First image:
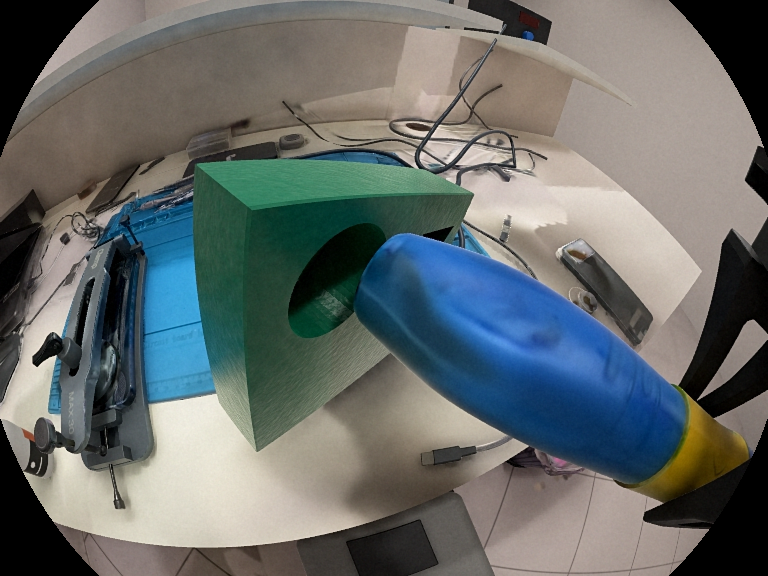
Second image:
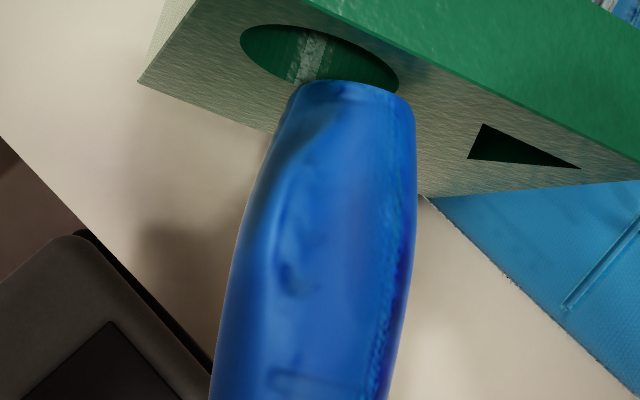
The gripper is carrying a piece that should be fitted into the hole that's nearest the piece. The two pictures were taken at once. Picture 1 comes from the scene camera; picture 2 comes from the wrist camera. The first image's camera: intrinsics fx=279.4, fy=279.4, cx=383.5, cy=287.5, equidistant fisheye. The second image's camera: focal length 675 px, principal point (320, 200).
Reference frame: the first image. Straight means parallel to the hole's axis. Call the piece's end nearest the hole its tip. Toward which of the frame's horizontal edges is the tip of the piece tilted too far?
Toward the bottom edge
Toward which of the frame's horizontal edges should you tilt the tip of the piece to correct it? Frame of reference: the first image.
Toward the top edge
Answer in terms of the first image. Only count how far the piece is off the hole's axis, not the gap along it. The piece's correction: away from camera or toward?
Toward the camera.
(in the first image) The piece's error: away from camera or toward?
Away from the camera.
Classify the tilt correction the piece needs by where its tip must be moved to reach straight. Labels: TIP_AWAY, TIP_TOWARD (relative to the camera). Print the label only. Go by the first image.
TIP_AWAY
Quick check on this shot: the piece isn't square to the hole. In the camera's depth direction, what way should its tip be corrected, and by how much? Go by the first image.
Away from the camera, 3°
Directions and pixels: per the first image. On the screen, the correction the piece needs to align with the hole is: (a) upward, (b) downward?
(b) downward
